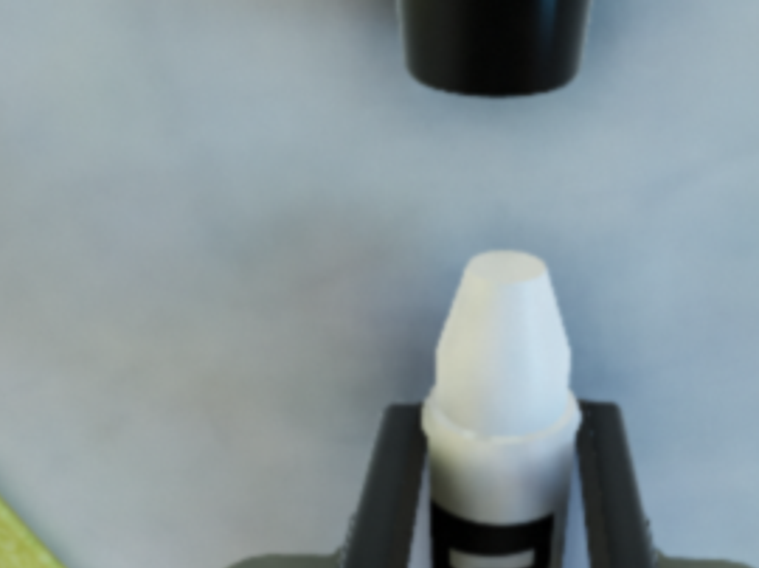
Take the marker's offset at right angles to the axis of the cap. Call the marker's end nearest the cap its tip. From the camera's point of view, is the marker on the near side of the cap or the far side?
The near side.
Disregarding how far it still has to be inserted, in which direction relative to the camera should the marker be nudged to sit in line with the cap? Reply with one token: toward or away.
away
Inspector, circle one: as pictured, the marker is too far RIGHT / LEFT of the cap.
Right
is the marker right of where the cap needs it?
yes
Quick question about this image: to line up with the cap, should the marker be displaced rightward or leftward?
It should be displaced leftward.
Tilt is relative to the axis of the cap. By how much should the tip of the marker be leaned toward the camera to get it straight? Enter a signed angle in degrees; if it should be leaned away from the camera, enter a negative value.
10°
